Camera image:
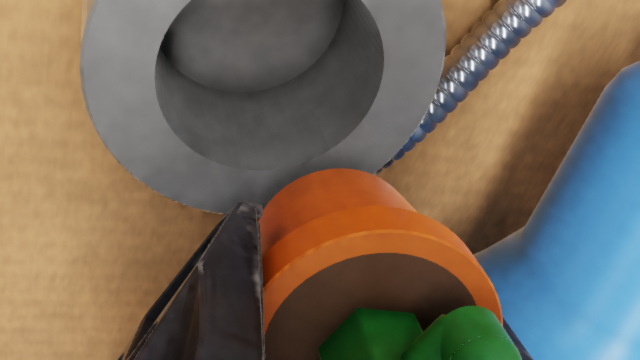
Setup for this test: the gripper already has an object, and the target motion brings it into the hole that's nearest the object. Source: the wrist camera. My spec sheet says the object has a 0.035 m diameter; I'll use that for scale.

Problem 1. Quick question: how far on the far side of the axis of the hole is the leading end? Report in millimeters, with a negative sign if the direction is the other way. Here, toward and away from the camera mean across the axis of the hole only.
24.5

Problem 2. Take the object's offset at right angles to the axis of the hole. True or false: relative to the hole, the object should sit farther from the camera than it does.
False

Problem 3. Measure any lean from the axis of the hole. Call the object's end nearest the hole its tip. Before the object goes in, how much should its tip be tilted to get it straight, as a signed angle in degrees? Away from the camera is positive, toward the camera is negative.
-15°

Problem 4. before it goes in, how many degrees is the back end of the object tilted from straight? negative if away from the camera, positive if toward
+15°

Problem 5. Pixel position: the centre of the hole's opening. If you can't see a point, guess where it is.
(272, 78)

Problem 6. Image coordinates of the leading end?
(334, 243)

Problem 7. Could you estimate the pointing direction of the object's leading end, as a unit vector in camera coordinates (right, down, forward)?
[-0.16, -0.40, 0.90]

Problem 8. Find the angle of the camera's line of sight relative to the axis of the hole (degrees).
32 deg

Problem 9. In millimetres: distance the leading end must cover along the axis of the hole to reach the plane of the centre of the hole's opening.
14.9 mm

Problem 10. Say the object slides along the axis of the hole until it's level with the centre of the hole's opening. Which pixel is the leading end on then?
(314, 187)
